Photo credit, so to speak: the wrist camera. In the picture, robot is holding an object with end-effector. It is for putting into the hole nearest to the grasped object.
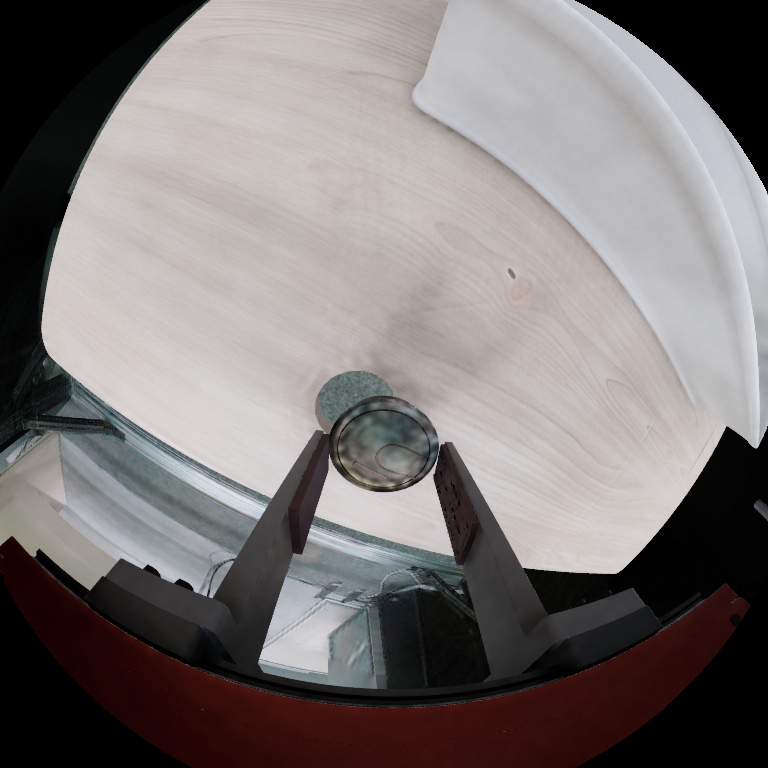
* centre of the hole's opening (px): (356, 410)
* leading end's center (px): (383, 435)
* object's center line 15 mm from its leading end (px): (382, 452)
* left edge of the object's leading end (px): (339, 438)
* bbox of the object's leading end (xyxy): [339, 395, 427, 471]
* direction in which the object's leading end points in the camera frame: [0.01, -0.34, 0.94]
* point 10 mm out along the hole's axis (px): (356, 418)
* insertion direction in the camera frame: [-0.10, -0.34, 0.93]
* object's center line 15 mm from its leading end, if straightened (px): (386, 453)
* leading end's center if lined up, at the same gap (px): (357, 430)
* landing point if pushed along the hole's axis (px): (379, 415)
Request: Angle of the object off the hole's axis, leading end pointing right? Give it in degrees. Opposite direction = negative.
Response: 7
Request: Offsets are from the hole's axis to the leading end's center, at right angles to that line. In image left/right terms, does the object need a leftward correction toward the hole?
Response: Yes
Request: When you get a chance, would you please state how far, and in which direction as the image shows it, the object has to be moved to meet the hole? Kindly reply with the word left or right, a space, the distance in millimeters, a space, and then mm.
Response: left 11.9 mm
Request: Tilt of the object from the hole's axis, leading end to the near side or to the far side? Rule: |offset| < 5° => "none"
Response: none
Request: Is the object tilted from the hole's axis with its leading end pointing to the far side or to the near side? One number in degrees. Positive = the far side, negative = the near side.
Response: 1
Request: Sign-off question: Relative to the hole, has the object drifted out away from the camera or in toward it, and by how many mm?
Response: Out away from the camera, 4.7 mm
